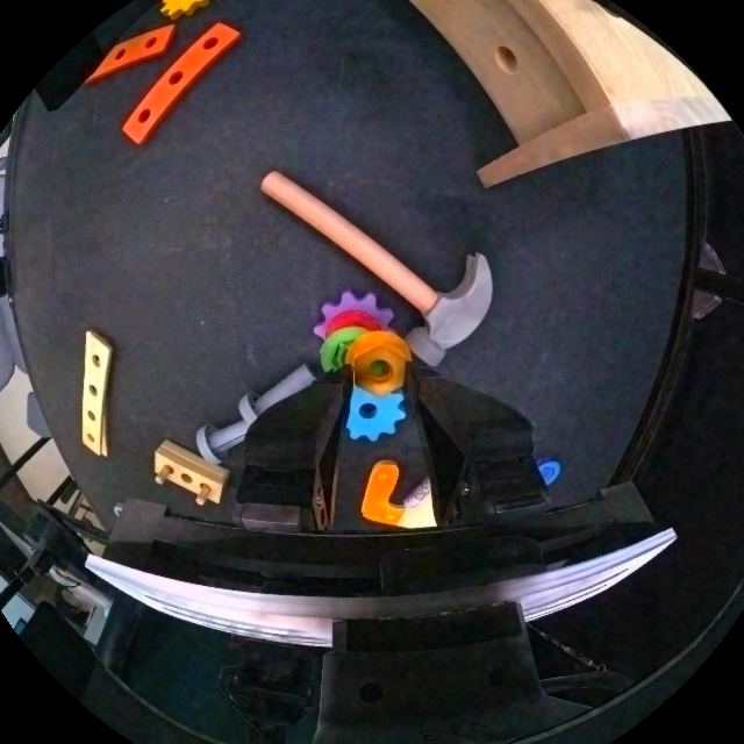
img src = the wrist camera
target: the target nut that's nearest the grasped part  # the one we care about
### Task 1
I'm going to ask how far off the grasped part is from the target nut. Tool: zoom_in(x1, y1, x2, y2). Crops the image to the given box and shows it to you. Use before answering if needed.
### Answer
zoom_in(300, 220, 480, 400)
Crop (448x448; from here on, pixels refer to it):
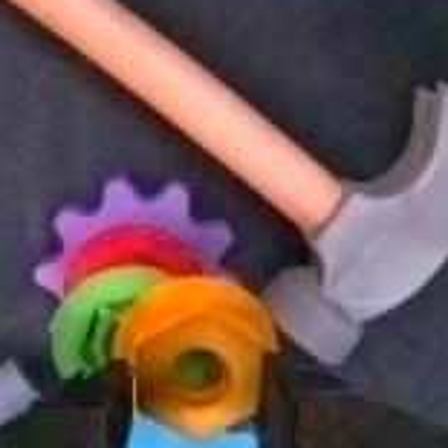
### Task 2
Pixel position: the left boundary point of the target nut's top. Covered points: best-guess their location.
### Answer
[50, 348]
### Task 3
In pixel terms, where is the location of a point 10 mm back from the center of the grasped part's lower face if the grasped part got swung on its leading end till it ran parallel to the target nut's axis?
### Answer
[197, 374]
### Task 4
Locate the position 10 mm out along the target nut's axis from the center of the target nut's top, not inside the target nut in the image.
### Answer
[131, 365]
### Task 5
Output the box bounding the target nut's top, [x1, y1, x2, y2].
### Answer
[51, 266, 216, 420]
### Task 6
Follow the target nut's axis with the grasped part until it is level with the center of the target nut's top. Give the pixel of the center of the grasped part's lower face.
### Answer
[194, 349]
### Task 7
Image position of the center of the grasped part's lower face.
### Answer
[195, 355]
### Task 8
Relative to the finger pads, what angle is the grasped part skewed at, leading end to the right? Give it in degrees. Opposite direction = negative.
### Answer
0
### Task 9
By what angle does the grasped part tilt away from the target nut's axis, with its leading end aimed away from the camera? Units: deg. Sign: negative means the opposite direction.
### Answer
0
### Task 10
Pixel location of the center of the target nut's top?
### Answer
[133, 346]
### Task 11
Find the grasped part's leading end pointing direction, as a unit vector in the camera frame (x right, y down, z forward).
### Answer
[-0.03, -0.41, 0.91]
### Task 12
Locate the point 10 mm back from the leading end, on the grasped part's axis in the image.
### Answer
[198, 374]
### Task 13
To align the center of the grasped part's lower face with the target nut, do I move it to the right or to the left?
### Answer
left
